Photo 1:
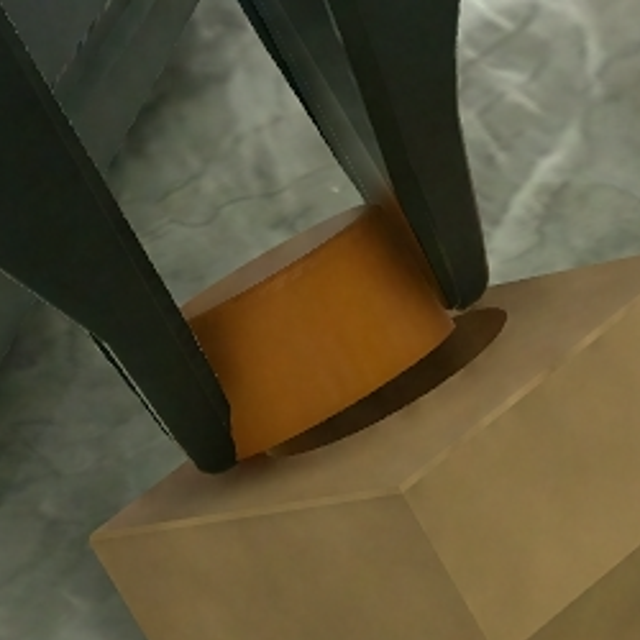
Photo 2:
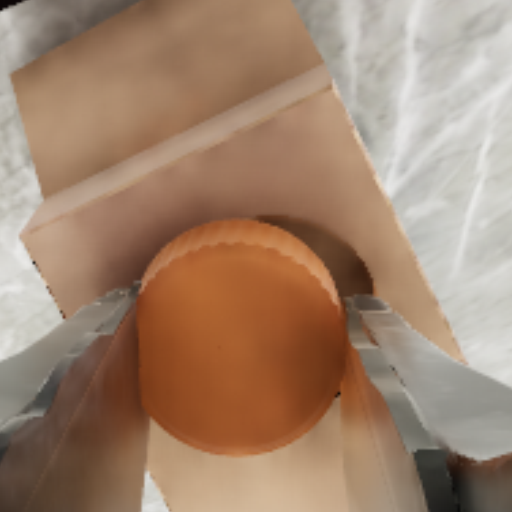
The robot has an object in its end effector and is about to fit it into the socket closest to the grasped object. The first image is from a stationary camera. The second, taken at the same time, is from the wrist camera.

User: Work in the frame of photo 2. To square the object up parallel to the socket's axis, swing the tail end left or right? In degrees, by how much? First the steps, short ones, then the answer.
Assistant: Leading end at [236, 321]
10 mm back along its center line: [235, 341]
If it were straight, that would be at [235, 348]
The difference has a component of 0.2 px right
At about 7.85 px/mm, that's 0.2 / 7.85 = 0.0 mm
Its tail end leans asin(0.0 / 10) = 0° that way
=> 0°

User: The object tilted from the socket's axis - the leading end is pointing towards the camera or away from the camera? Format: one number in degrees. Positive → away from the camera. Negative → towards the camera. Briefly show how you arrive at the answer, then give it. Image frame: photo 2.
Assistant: If it were straight, the object would be seen about 20° from end-on
It's seen about 15° from end-on
Its tail end leans 20 - 15 = 5° towards the camera, so its leading end points away from the camera
=> +5

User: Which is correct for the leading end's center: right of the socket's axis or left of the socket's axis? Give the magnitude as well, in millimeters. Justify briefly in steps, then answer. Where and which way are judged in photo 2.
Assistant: Leading end at [236, 321], socket at [271, 318]
Gap along the axis ≈ 1.6 mm
Pushed straight in, it lands at [236, 317]
Its miss has a component of 35.2 px left
Scale that way ≈ 7.33 px/mm
Offset = 35.2 / 7.33 = 4.8 mm
=> 4.8 mm left

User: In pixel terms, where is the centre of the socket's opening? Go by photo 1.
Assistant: [385, 381]

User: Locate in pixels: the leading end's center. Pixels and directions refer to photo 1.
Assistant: [338, 392]

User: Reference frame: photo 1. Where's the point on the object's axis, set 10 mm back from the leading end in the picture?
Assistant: [290, 310]

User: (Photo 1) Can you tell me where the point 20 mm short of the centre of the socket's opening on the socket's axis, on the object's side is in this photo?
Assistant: [291, 219]

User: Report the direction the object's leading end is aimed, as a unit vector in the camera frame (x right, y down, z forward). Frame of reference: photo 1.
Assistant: [0.50, 0.85, 0.16]

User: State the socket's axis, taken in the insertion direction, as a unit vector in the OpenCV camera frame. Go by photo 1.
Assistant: [0.49, 0.84, 0.25]

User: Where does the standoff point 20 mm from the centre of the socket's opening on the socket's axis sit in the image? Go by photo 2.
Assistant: [273, 375]

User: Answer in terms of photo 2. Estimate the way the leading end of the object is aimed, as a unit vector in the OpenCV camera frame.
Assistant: [0.11, -0.17, 0.98]

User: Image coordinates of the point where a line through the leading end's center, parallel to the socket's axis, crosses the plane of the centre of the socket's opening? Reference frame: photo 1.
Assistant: [346, 405]

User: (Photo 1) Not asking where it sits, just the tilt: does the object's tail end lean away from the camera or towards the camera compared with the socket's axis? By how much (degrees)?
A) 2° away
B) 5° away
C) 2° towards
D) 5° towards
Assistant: B
